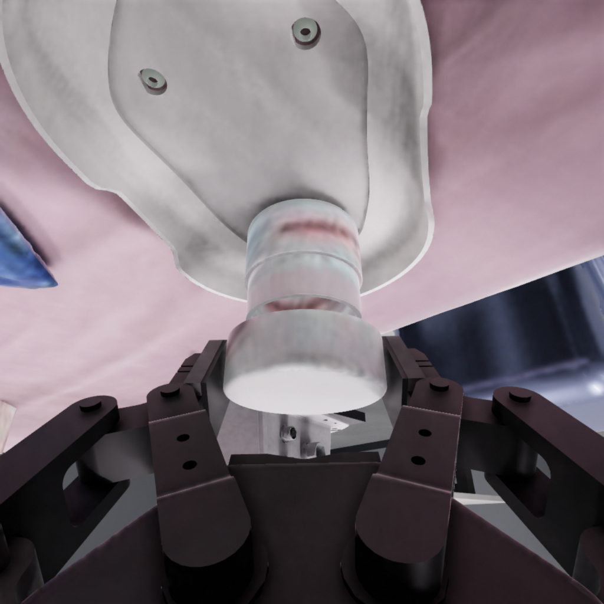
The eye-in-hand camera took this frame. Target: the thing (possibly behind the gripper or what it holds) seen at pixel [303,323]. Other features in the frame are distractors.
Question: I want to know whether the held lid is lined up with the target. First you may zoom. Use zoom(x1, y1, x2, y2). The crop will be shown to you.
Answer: zoom(180, 230, 390, 440)
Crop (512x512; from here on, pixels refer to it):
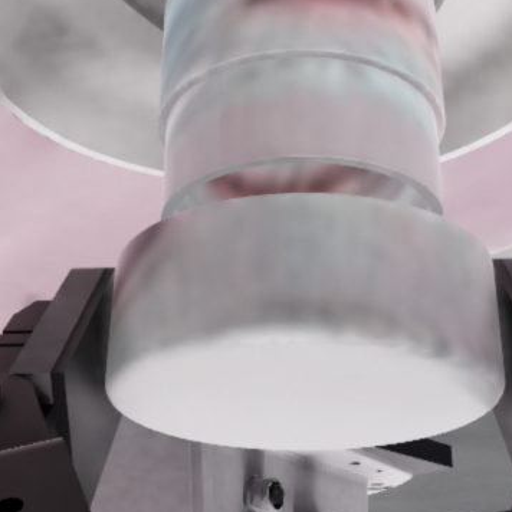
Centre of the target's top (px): (302, 227)
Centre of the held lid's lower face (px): (304, 278)
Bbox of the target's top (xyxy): [163, 158, 444, 281]
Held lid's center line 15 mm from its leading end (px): (304, 376)
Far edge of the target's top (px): (303, 281)
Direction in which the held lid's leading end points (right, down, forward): [0.00, -0.88, 0.48]
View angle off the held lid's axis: 67.1 deg
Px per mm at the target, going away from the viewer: 2.7
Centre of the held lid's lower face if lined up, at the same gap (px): (303, 296)
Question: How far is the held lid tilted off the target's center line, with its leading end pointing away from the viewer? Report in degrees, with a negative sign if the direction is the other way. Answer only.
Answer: +0.3
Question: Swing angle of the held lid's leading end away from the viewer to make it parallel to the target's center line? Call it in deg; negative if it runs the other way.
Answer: -0.3
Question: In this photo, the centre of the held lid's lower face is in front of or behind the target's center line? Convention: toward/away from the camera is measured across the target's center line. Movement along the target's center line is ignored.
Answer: In front
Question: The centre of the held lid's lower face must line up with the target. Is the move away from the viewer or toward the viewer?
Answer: Away
